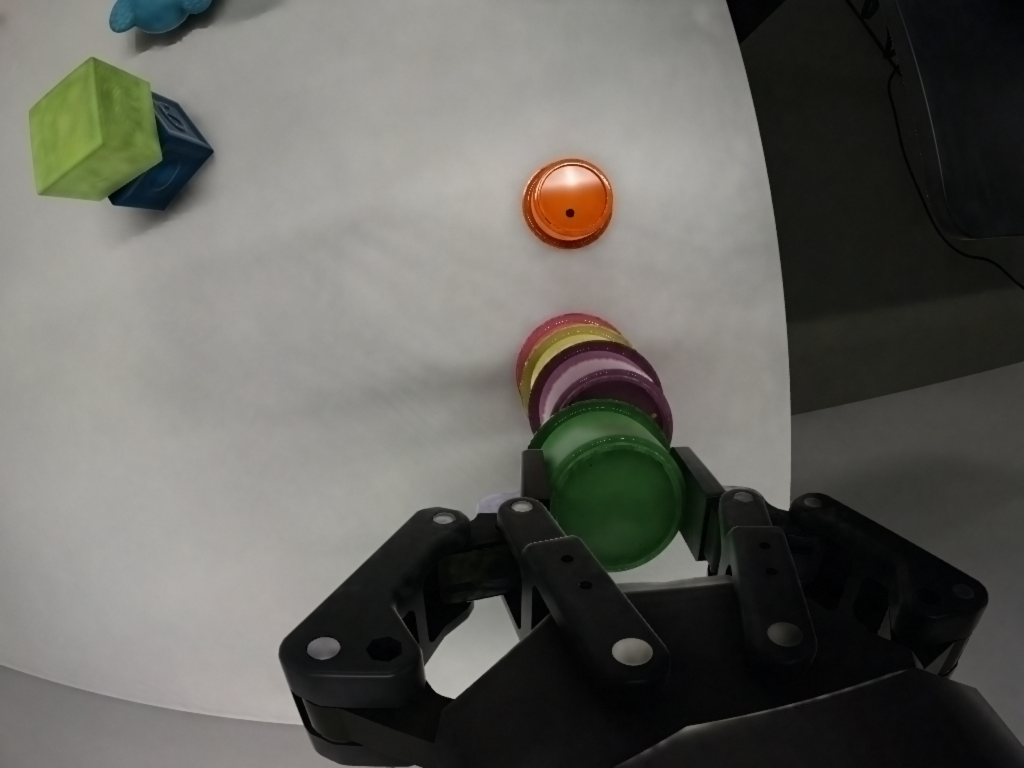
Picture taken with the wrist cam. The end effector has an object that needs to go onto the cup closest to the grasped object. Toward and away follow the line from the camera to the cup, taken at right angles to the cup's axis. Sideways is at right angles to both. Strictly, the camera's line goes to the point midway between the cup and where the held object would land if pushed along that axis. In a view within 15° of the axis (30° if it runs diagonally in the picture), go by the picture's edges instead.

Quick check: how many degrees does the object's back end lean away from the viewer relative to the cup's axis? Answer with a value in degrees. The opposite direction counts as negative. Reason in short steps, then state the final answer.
If it were straight, the object would be seen about 24° from end-on
It's seen about 19° from end-on
Its back end leans 24 - 19 = 5° toward the viewer, so its leading end points away from the viewer
=> -5
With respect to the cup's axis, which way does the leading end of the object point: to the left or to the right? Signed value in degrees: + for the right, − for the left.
-3
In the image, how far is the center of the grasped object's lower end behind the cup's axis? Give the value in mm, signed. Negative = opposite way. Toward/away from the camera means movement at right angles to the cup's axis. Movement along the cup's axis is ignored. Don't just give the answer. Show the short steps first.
Leading end at x=598, y=474, cup at x=612, y=434
Gap along the axis ≈ 5.7 mm
Pushed straight on, it lands at x=596, y=468
Its miss has a component of 23.0 px away from the viewer
Scale that way ≈ 2.55 px/mm
Offset = 23.0 / 2.55 = 9.0 mm
=> +9.0
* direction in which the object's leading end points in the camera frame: [0.00, -0.11, 0.99]
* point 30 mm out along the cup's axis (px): x=630, y=463
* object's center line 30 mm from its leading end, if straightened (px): x=613, y=510
